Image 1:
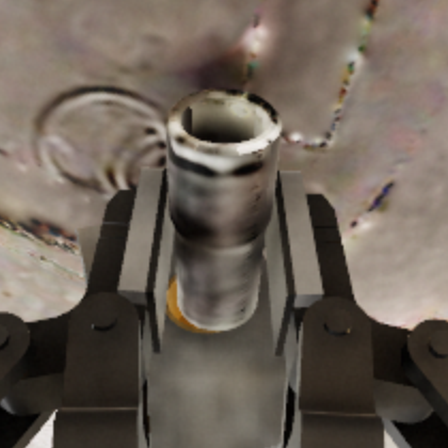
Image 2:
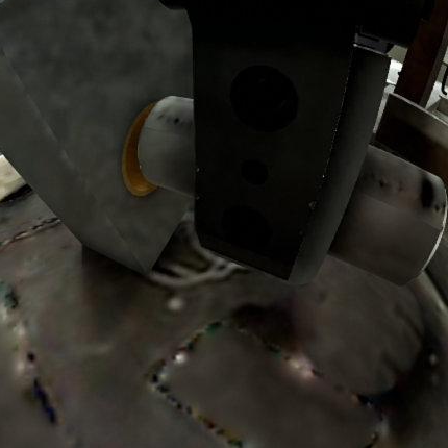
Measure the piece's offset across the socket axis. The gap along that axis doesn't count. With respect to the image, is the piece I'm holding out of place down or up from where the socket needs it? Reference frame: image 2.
up
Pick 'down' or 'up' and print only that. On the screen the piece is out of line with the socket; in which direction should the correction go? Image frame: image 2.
down
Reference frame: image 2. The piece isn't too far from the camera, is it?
No, it isn't.
